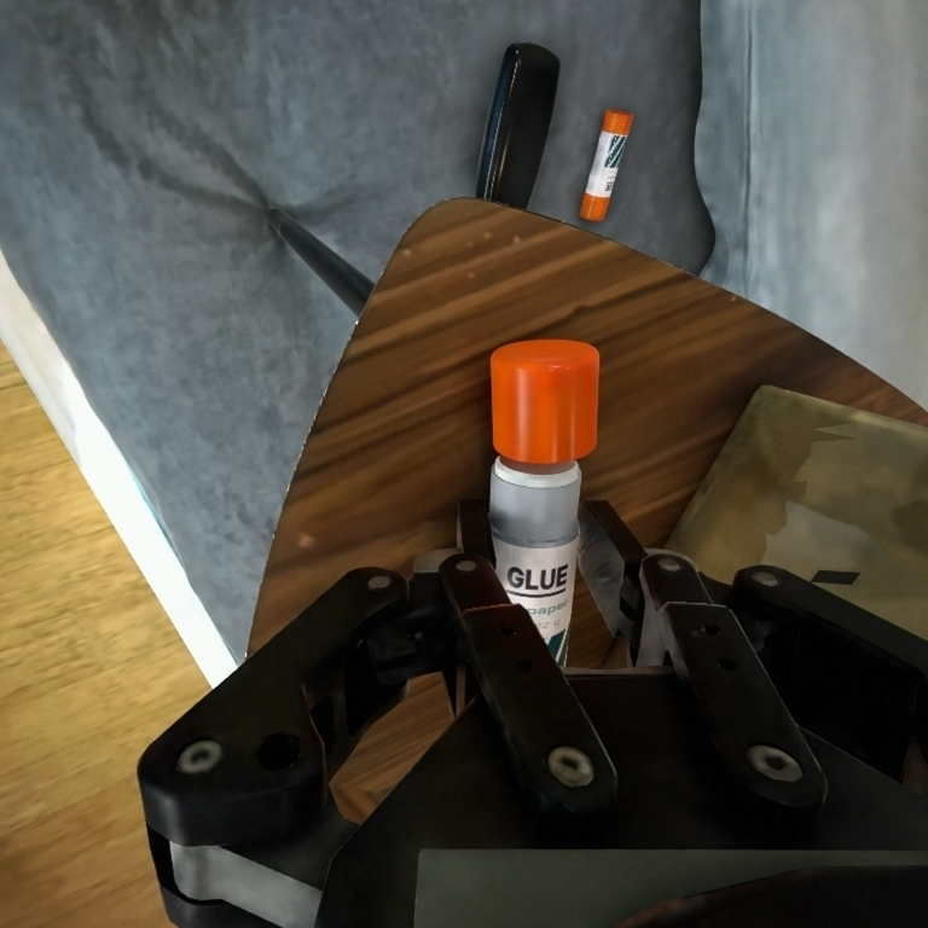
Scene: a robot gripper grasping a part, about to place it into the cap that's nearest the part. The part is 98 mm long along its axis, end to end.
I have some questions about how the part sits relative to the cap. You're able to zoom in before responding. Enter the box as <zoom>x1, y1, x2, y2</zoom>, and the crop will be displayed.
<zoom>410, 340, 660, 590</zoom>
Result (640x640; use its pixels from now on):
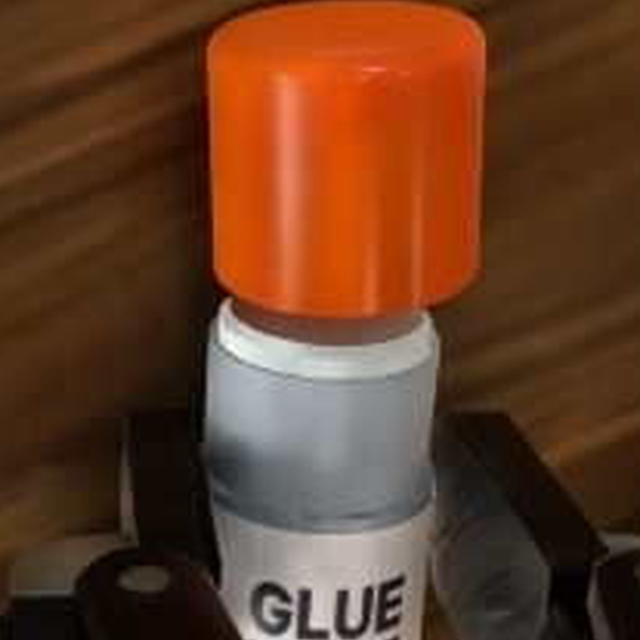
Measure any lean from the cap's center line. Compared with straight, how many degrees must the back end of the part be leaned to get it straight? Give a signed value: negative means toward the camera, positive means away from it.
+2°
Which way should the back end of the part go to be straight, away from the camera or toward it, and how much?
Away from the camera, 2 degrees.
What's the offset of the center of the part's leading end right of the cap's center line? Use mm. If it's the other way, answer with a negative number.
-2.1
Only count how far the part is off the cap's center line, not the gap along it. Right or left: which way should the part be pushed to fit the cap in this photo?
It should be pushed to the right.
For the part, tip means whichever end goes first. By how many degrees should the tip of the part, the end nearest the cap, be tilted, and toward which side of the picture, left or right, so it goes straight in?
4° to the left
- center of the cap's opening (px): x=345, y=264
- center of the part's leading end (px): x=326, y=306
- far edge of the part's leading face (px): x=325, y=270
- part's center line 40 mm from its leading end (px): x=304, y=628
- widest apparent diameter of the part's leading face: 214 px
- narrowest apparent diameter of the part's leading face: 78 px
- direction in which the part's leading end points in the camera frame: [0.02, -0.93, -0.38]
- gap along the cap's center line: 4.6 mm
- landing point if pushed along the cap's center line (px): x=325, y=266
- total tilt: 5°
